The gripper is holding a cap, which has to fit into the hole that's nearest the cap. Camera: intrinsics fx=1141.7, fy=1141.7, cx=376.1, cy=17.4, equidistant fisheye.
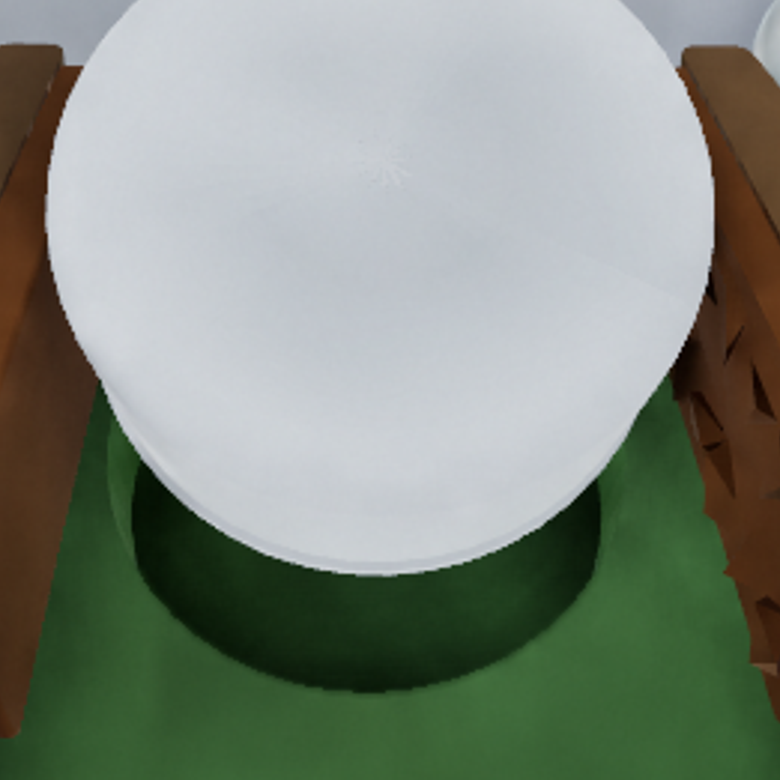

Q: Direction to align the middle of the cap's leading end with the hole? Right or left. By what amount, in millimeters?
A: 0 mm

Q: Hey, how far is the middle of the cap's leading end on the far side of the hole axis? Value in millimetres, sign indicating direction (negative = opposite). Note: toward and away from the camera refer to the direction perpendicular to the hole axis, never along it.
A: 1

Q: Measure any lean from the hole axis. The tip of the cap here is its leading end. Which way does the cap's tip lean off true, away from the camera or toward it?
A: Away

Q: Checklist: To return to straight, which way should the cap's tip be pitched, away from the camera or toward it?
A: The tip should be pitched 13.6° toward the camera.
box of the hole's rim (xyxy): [107, 238, 626, 691]
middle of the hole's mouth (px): (366, 442)

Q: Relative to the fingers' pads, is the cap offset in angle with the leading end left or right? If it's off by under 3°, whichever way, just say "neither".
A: neither
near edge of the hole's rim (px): (363, 692)
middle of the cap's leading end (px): (376, 297)
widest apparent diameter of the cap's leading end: 555 px
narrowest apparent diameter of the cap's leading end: 513 px

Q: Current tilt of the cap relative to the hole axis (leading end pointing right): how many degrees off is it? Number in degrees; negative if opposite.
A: -0.7
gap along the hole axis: 16 mm
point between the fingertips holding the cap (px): (373, 154)
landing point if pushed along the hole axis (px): (373, 434)
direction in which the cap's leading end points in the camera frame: [-0.02, 0.57, 0.82]
